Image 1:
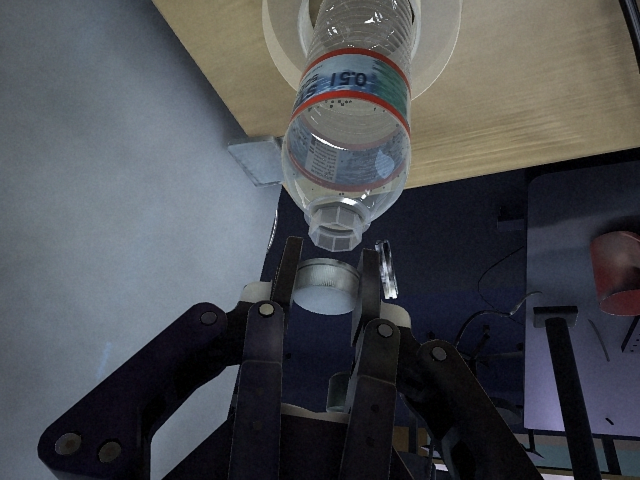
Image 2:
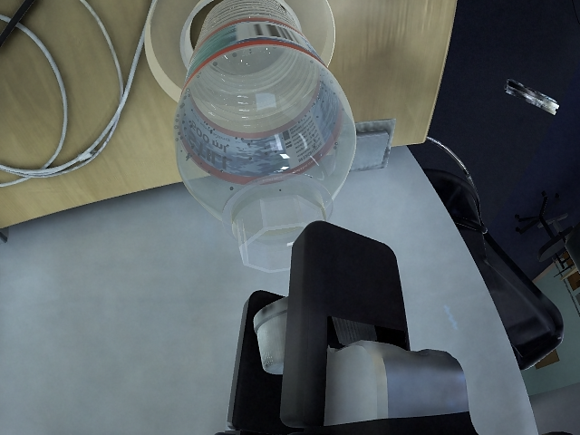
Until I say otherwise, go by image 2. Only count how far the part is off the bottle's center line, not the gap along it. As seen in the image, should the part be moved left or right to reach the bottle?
Left

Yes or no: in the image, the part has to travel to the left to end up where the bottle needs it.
Yes

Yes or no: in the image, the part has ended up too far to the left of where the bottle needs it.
No

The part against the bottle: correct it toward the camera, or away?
toward the camera
